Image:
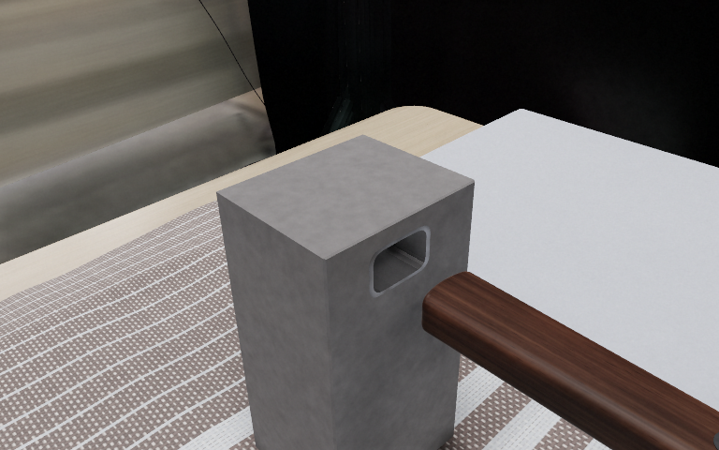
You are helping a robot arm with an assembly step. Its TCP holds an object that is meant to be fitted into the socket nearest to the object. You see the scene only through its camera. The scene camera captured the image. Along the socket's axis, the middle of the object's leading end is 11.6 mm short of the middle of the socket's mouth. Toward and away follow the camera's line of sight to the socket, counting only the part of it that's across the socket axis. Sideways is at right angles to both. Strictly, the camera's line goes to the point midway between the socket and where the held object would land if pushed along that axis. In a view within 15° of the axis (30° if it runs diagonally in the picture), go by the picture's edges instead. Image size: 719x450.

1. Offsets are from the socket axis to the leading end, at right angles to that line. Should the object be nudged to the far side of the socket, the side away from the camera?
No

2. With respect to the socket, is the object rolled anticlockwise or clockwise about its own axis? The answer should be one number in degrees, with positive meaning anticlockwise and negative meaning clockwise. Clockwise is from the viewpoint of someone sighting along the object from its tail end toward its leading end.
0.6

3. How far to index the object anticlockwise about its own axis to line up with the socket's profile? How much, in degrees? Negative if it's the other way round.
-0.6
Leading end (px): [439, 296]
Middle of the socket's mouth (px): [400, 260]
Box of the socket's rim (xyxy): [373, 230, 426, 292]
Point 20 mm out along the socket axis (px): [469, 299]
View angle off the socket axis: 55.6°
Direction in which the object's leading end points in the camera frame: [-0.67, -0.38, 0.63]
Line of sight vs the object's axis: 60.2°
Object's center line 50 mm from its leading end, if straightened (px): [658, 423]
